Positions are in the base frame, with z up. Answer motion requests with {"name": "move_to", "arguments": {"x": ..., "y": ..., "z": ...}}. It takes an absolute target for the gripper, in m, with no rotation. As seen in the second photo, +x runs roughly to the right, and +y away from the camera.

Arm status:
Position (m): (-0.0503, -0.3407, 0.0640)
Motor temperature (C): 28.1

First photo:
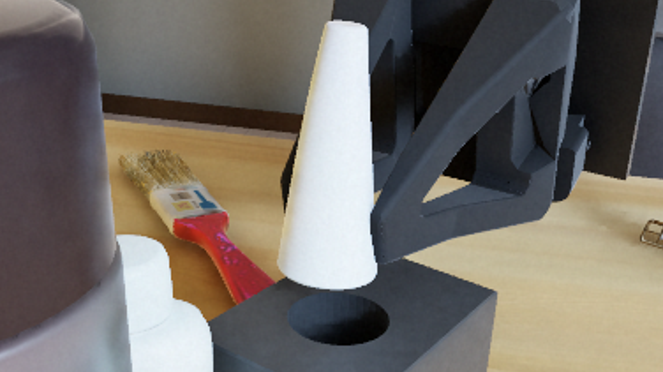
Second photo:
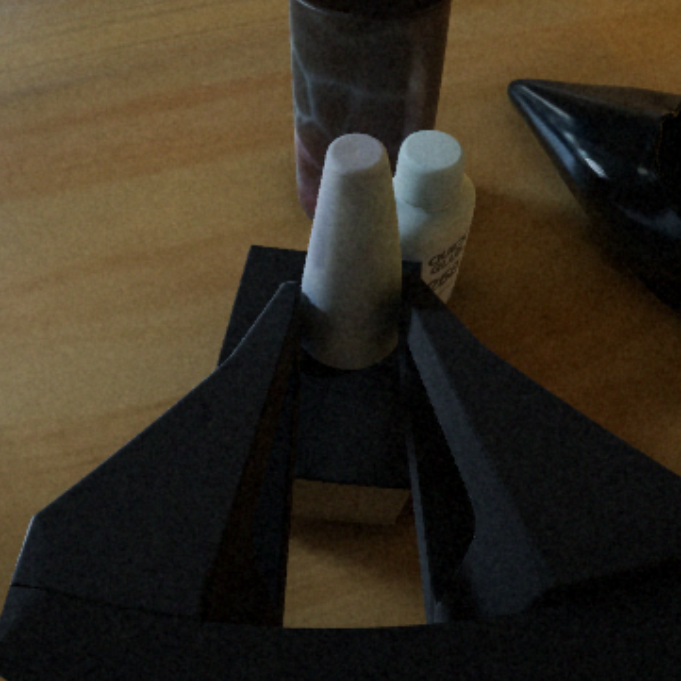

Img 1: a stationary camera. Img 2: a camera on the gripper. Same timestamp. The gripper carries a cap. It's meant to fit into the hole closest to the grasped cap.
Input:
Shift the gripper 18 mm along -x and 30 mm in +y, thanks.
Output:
{"name": "move_to", "arguments": {"x": -0.0683, "y": -0.3107, "z": 0.0640}}
